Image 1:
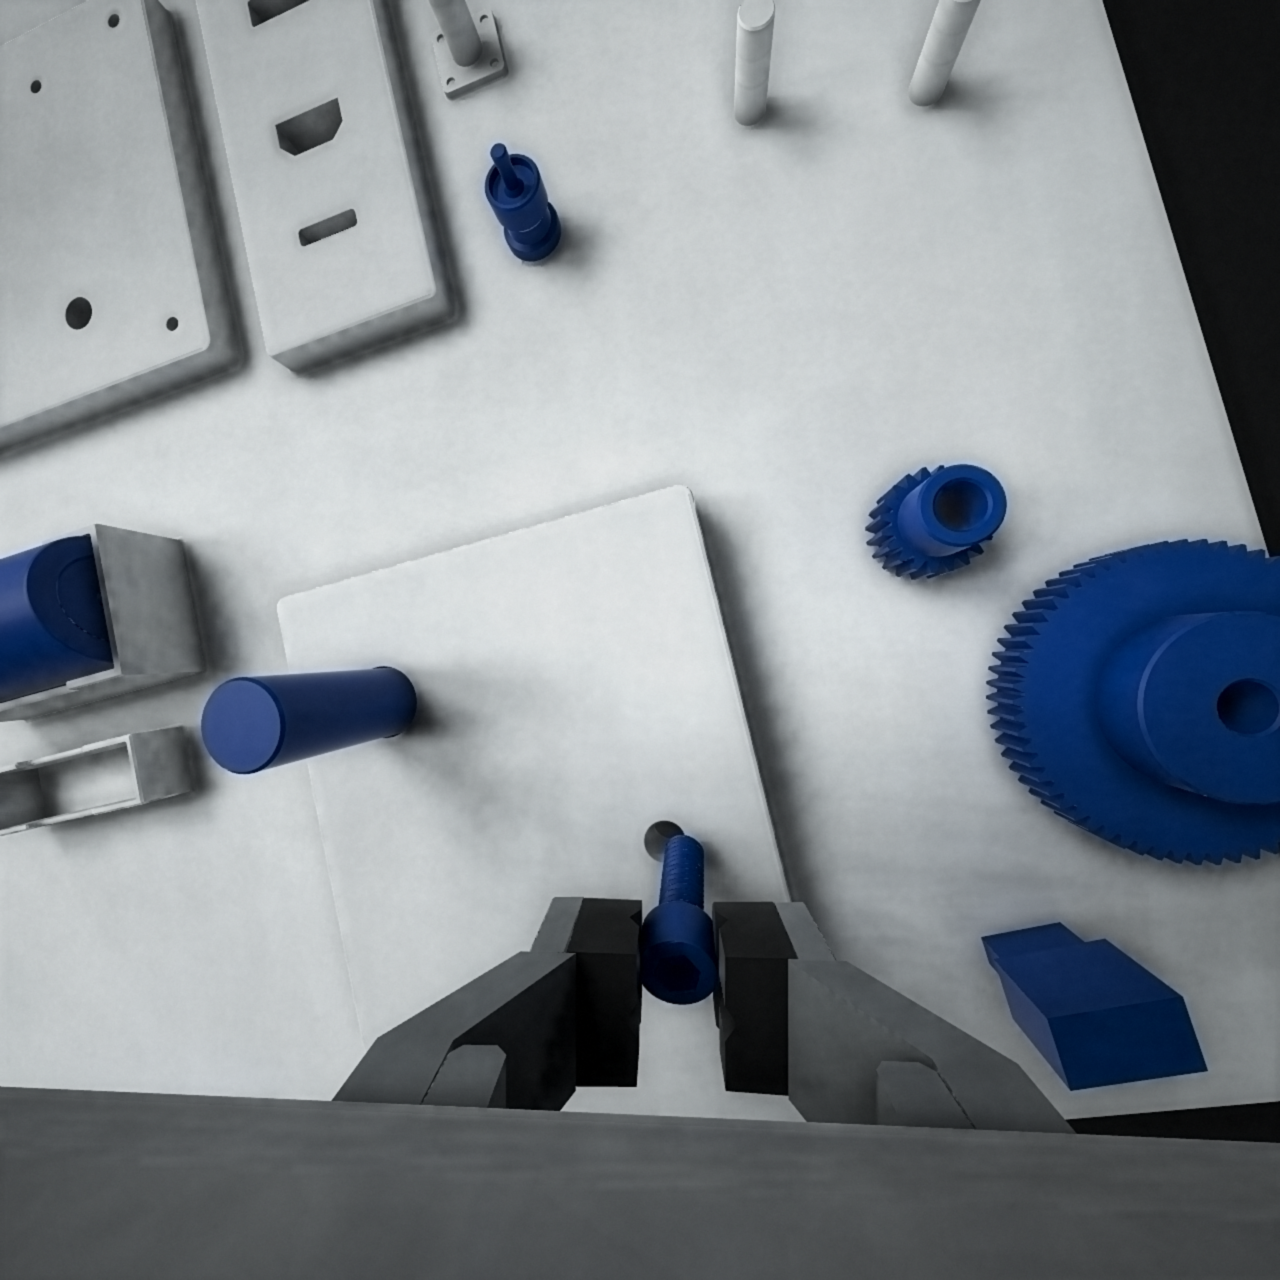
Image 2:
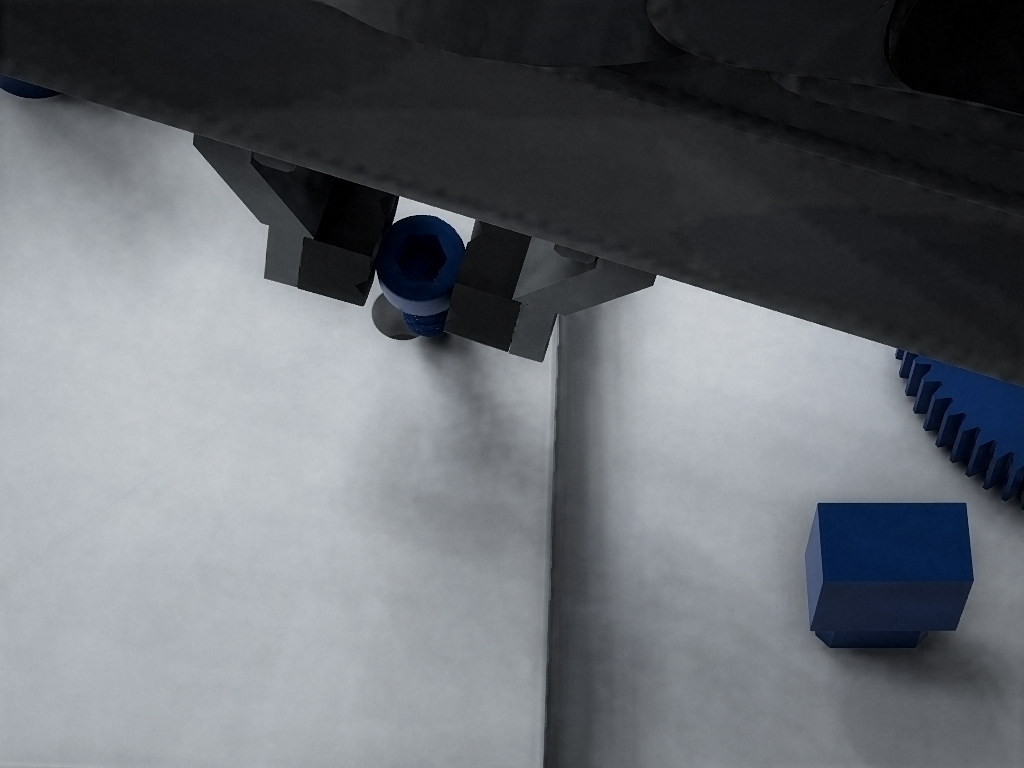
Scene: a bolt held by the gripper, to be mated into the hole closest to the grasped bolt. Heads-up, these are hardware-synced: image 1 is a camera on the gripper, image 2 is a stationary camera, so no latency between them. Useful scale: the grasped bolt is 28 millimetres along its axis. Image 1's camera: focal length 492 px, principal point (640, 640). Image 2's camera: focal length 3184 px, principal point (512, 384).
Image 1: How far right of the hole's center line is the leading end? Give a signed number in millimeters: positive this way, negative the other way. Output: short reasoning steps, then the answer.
Leading end at (684, 850), hole at (665, 842)
Gap along the axis ≈ 3.0 mm
Pushed straight in, it lands at (685, 844)
Its miss has a component of 19.9 px right
Scale that way ≈ 4.72 px/mm
Offset = 19.9 / 4.72 = 4.2 mm
Final answer: 4.2
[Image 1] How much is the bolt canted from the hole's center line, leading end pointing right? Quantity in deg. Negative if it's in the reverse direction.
-4
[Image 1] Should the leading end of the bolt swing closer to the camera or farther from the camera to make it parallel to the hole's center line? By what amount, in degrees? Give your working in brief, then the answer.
If it were straight, the bolt would be seen about 23° from end-on
It's seen about 38° from end-on
Its rear end leans 38 - 23 = 15° farther from the camera, so its leading end points closer to the camera
Final answer: 15° farther
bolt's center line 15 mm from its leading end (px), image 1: (681, 906)
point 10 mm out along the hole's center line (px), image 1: (660, 862)
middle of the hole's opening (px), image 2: (403, 312)
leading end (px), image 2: (430, 310)
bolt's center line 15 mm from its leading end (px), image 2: (425, 283)
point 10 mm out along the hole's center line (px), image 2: (403, 277)
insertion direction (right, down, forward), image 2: [-0.03, 0.49, 0.87]
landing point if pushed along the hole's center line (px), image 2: (430, 321)
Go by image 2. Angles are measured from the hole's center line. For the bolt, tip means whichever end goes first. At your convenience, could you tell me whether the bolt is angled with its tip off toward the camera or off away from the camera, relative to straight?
Away
